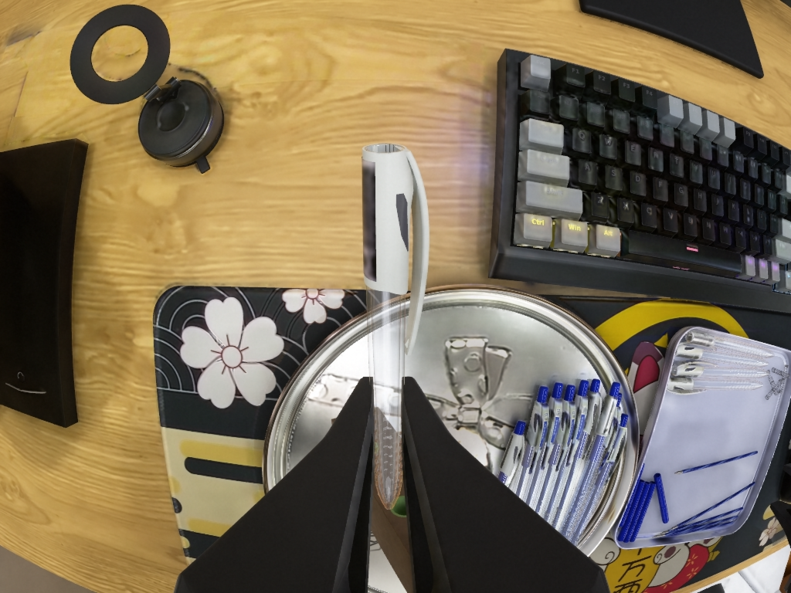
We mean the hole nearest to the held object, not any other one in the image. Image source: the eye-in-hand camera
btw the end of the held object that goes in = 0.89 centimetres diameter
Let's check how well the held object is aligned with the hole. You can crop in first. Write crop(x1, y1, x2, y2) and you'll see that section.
crop(290, 420, 450, 580)
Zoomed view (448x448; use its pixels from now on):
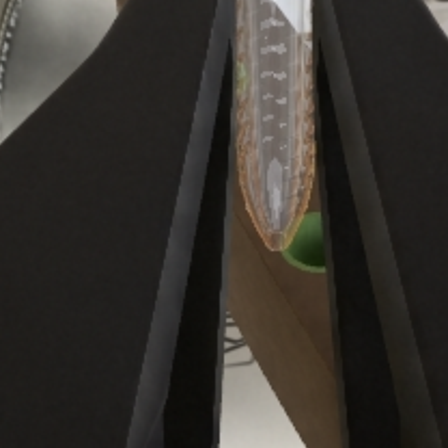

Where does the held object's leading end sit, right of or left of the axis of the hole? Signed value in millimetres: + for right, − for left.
-6.0

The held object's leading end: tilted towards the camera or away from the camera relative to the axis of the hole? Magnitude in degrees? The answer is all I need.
away, 13°

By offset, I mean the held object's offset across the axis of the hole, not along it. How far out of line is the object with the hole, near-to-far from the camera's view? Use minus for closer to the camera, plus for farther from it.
-9.9 mm

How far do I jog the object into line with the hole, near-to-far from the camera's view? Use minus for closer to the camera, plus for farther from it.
+9.9 mm
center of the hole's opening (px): [319, 241]
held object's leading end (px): [277, 240]
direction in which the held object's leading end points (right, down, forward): [-0.01, 0.83, 0.56]
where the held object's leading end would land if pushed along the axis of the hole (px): [279, 293]
